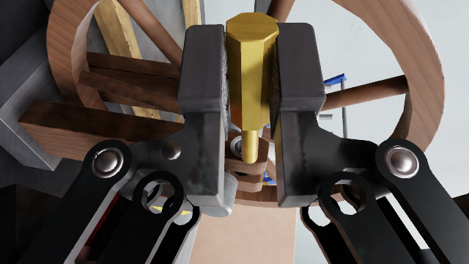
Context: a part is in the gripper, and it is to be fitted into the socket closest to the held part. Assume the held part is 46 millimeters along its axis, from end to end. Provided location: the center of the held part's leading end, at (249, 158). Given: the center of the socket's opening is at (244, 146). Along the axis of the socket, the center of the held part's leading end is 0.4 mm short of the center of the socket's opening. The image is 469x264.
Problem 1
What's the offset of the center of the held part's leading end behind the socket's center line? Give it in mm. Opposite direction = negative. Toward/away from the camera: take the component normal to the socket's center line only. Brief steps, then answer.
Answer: Leading end at (249, 158), socket at (244, 146)
Gap along the axis ≈ 0.4 mm
Pushed straight in, it lands at (249, 158)
Its miss has a component of 12.1 px toward the viewer
Scale that way ≈ 2.59 px/mm
Offset = 12.1 / 2.59 = 4.7 mm
Answer: -4.7
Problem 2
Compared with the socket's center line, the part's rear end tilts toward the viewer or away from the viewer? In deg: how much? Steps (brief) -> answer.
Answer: If it were straight, the part would be seen about 32° from end-on
It's seen about 33° from end-on
Its rear end leans 33 - 32 = 1° away from the viewer, so its leading end points toward the viewer
Answer: 1° away
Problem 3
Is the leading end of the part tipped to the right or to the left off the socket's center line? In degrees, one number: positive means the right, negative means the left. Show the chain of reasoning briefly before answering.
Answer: Leading end at (249, 158)
30 mm back along its center line: (250, 88)
If it were straight, that would be at (253, 90)
The difference has a component of 2.9 px to the left
At about 4.29 px/mm, that's 2.9 / 4.29 = 0.7 mm
Its rear end leans asin(0.7 / 30) = 1° that way, so its leading end points to the right
Answer: 1
